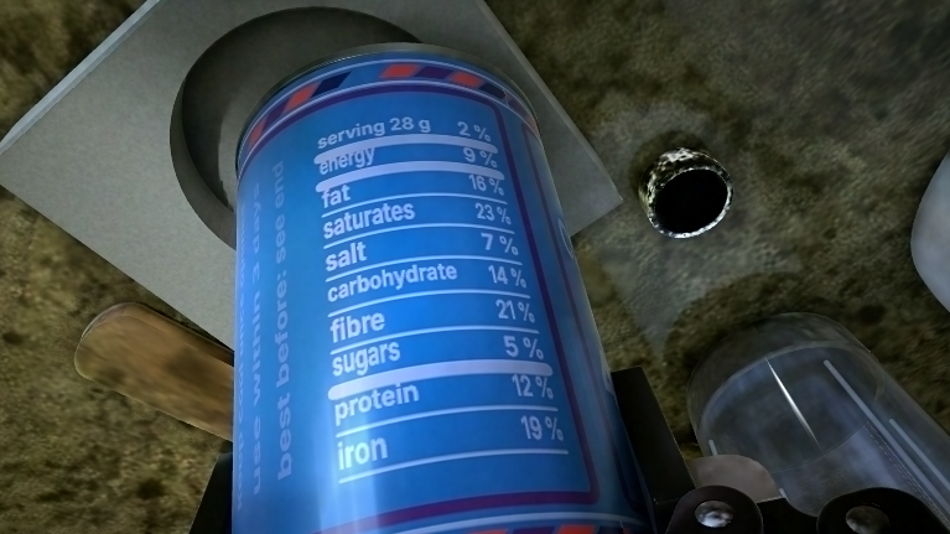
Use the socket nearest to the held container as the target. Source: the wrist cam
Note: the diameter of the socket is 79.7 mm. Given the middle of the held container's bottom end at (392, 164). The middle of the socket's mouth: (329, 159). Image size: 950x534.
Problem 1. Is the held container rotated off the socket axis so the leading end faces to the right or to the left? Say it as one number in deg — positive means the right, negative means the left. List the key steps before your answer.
Leading end at (392, 164)
50 mm back along its center line: (417, 338)
If it were straight, that would be at (402, 286)
The difference has a component of 18.0 px to the right
At about 4.9 px/mm, that's 18.0 / 4.9 = 3.7 mm
Its tail end leans asin(3.7 / 50) = 4° that way, so its leading end points to the left
=> -4
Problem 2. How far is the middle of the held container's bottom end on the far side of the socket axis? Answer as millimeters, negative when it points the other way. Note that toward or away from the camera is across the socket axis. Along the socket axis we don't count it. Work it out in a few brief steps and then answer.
Leading end at (392, 164), socket at (329, 159)
Gap along the axis ≈ 12.9 mm
Pushed straight in, it lands at (391, 140)
Its miss has a component of 19.2 px nearer to the camera
Scale that way ≈ 3.41 px/mm
Offset = 19.2 / 3.41 = 5.6 mm
=> -5.6
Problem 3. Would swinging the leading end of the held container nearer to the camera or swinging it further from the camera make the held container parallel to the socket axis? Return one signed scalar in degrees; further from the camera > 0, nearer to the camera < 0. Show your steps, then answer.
Leading end at (392, 164)
50 mm back along its center line: (417, 338)
If it were straight, that would be at (402, 286)
The difference has a component of 60.0 px further from the camera
At about 3.78 px/mm, that's 60.0 / 3.78 = 15.9 mm
Its tail end leans asin(15.9 / 50) = 19° that way, so its leading end points nearer to the camera
=> 19
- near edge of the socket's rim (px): (324, 6)
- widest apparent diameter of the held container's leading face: 306 px
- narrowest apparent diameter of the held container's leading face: 210 px
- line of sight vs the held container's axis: 47°
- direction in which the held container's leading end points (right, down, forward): [-0.16, -0.81, 0.56]
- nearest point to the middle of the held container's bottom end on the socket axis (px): (327, 183)
